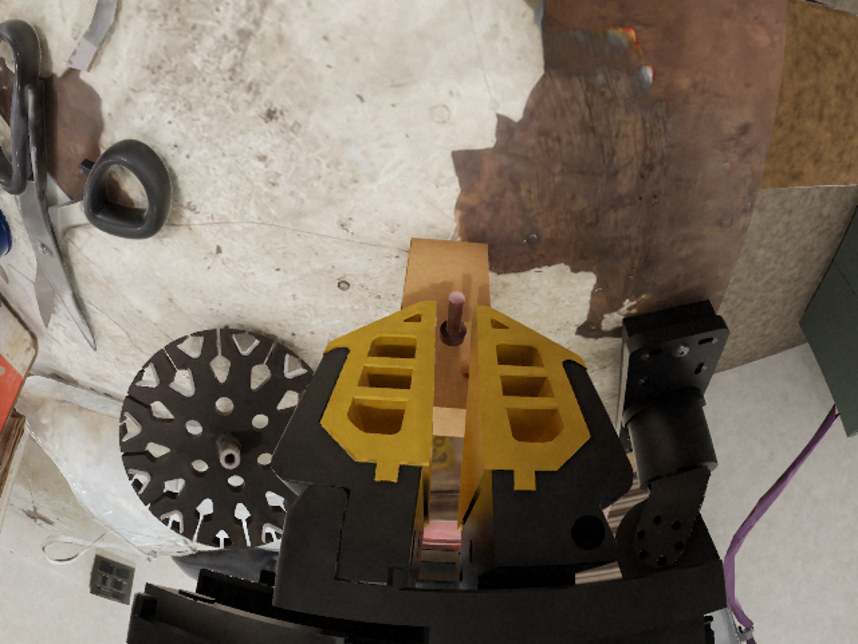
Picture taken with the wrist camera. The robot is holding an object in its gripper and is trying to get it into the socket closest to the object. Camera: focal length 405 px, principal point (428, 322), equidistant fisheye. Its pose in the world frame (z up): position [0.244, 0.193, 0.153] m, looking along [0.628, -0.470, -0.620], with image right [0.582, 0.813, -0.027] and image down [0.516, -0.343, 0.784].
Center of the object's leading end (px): (452, 335)
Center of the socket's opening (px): (471, 368)
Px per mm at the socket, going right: 2.7
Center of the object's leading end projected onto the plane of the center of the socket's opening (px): (445, 378)
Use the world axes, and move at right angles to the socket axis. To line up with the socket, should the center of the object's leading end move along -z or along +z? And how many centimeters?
0.47 cm -z
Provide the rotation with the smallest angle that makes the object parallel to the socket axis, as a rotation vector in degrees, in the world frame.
[-1, -1, -3]
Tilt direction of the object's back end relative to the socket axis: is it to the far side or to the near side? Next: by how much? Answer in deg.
2° to the near side
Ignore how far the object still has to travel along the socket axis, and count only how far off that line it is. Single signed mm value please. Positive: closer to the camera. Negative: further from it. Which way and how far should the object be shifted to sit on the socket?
-6.4
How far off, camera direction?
6.4 mm too close to the camera.
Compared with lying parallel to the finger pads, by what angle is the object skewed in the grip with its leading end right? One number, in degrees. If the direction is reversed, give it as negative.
+1
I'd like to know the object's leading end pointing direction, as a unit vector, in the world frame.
[0.81, -0.58, -0.03]
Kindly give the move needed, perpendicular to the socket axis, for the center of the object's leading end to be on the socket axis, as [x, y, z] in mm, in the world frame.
[6.0, 7.6, -4.7]
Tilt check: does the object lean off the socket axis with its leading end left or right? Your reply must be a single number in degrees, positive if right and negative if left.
+2
